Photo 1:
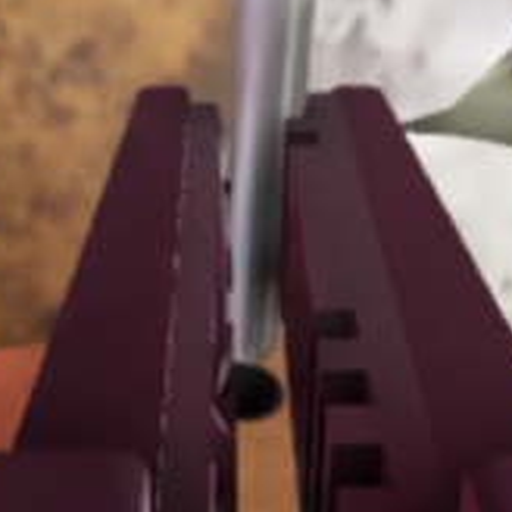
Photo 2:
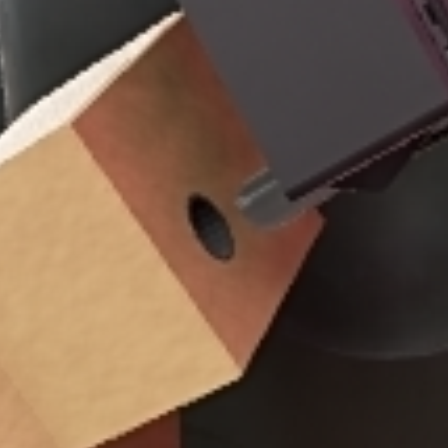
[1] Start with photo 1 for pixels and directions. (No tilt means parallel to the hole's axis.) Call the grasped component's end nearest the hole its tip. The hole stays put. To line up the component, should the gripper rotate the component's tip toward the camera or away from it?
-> Rotate the tip 3° toward the camera.
